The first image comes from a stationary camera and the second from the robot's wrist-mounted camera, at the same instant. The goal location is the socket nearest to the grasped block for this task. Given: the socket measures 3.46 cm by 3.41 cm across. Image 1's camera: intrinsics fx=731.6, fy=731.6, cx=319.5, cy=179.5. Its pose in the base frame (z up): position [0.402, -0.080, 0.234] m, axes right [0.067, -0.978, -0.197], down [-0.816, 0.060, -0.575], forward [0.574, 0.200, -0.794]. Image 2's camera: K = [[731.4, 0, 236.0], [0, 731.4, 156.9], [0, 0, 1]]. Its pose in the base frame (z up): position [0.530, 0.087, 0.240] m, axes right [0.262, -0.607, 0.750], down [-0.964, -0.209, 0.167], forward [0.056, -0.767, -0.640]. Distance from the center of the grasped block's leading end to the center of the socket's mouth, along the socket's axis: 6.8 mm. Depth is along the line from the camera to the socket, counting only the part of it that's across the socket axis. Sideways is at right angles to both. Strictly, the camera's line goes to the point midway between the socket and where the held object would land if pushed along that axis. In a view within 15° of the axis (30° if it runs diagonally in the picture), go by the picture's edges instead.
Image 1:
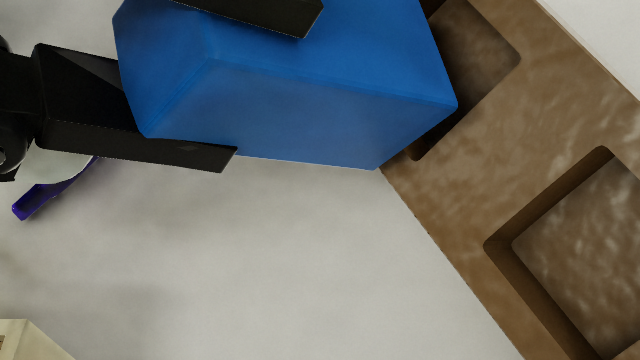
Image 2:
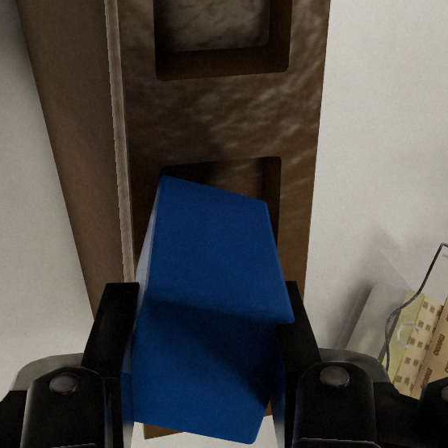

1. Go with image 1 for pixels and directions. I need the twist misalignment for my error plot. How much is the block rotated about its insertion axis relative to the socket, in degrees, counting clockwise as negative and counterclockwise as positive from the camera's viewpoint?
-16°
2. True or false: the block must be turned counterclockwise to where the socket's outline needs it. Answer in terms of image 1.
True
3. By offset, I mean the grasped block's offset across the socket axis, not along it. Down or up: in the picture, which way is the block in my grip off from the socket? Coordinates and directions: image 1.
down
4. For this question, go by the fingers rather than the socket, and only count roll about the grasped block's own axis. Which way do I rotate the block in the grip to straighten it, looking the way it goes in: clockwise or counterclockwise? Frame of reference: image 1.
counterclockwise
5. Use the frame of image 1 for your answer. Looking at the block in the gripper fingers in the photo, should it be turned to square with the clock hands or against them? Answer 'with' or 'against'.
against
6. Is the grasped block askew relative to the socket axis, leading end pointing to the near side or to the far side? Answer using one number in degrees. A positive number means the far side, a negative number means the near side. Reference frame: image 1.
-16
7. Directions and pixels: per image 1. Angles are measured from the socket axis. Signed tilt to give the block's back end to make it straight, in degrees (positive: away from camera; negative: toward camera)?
-16°
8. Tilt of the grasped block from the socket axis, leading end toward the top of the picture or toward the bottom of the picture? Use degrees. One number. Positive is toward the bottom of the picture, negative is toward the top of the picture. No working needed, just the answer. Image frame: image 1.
-6
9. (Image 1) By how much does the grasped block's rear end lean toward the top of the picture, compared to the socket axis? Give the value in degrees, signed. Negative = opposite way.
-6
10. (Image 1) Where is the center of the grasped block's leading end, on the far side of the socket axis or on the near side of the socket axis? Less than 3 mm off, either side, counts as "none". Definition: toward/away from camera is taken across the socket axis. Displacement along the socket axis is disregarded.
none
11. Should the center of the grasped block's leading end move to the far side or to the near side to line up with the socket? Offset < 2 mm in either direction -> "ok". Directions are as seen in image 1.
ok
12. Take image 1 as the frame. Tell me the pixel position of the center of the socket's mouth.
(422, 62)
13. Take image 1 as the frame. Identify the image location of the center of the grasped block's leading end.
(394, 86)
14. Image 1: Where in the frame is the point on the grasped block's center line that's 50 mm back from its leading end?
(203, 45)
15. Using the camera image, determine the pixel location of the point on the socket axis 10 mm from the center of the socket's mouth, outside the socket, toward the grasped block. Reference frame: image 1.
(402, 53)
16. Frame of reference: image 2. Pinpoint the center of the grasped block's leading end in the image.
(201, 237)
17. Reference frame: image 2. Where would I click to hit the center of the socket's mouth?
(221, 213)
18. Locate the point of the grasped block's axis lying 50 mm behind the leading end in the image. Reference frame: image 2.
(201, 341)
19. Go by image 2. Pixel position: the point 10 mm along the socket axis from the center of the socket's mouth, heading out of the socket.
(230, 233)
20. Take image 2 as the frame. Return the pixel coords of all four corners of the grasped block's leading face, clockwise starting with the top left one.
(161, 173), (270, 199), (239, 297), (135, 273)
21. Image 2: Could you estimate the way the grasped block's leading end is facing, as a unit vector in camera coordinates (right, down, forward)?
[-0.04, -0.33, 0.94]
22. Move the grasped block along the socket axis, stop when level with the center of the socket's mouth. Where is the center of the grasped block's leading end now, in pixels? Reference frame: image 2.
(196, 223)
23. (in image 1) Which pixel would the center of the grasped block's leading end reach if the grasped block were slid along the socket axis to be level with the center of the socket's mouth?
(407, 90)
